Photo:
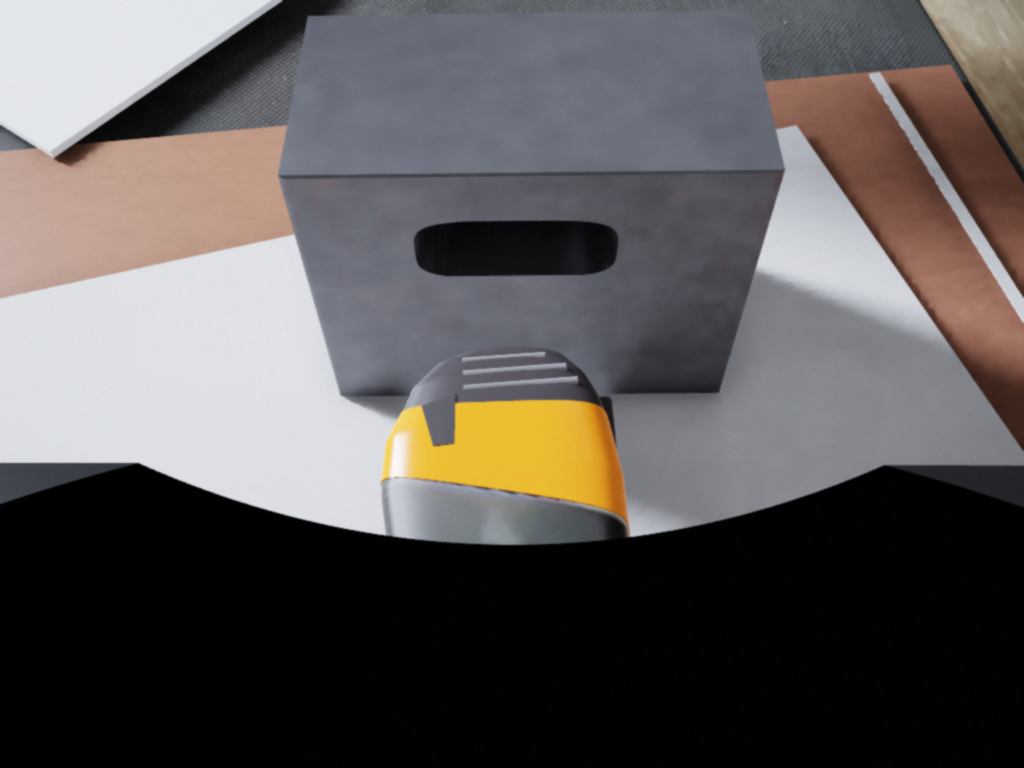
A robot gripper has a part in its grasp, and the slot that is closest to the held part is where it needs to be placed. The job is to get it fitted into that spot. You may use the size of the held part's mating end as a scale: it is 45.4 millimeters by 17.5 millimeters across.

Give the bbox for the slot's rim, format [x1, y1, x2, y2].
[413, 220, 617, 276]
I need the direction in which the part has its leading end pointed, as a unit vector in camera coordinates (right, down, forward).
[-0.02, -0.81, 0.58]
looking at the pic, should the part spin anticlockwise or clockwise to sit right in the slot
clockwise
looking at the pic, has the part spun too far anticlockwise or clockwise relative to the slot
anticlockwise
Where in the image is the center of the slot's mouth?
x=516, y=249
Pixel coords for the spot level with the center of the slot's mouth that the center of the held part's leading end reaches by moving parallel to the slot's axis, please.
x=502, y=237
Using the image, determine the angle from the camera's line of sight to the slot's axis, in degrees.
48
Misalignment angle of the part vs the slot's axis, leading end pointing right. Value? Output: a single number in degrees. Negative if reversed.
-1
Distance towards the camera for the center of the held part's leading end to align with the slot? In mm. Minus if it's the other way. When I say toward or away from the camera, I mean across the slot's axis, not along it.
-4
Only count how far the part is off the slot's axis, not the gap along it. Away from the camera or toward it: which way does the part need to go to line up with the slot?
away
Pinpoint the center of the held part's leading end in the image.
x=502, y=364
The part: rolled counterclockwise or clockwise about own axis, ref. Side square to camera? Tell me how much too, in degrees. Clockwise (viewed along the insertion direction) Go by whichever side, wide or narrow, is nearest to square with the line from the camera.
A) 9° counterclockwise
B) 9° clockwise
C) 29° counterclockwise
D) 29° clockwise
A
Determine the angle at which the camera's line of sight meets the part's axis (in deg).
53
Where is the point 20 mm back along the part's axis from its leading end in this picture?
x=503, y=447
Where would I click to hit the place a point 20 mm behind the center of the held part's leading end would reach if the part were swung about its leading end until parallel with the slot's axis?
x=502, y=448
